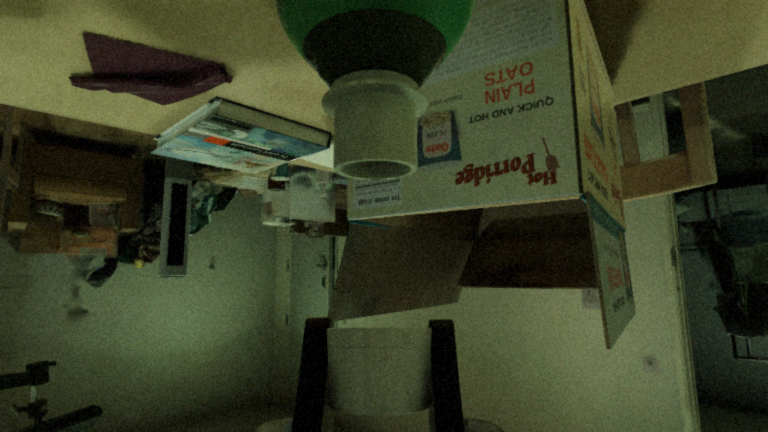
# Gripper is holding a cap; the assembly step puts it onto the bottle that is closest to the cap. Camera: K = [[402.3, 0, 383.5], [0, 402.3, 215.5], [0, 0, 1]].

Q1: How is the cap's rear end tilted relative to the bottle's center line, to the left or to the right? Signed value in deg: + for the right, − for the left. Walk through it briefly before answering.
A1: Leading end at (379, 327)
20 mm back along its center line: (379, 402)
If it were straight, that would be at (380, 399)
The difference has a component of 0.8 px to the left
At about 3.54 px/mm, that's 0.8 / 3.54 = 0.2 mm
Its rear end leans asin(0.2 / 20) = 1° that way, so its leading end points to the right
Answer: -1

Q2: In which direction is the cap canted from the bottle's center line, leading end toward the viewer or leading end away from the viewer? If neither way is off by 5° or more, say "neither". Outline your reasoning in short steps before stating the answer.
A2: Leading end at (379, 327)
20 mm back along its center line: (379, 402)
If it were straight, that would be at (380, 399)
The difference has a component of 2.8 px toward the viewer
At about 1.12 px/mm, that's 2.8 / 1.12 = 2.5 mm
Its rear end leans asin(2.5 / 20) = 7° that way, so its leading end points away from the viewer
Answer: away

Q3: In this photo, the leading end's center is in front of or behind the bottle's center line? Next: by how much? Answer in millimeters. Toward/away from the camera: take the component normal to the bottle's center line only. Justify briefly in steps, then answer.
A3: Leading end at (379, 327), bottle at (375, 170)
Gap along the axis ≈ 46.3 mm
Pushed straight on, it lands at (378, 173)
Its miss has a component of 2.6 px away from the viewer
Scale that way ≈ 0.82 px/mm
Offset = 2.6 / 0.82 = 3.2 mm
Answer: behind, 3.2 mm

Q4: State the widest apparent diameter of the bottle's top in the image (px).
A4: 84 px

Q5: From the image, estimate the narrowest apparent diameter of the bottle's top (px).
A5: 21 px

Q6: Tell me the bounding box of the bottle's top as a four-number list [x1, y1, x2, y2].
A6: [334, 159, 417, 180]

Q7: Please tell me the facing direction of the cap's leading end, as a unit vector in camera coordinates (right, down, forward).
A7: [0.00, -0.96, 0.26]

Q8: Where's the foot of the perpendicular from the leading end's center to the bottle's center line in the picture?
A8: (377, 329)
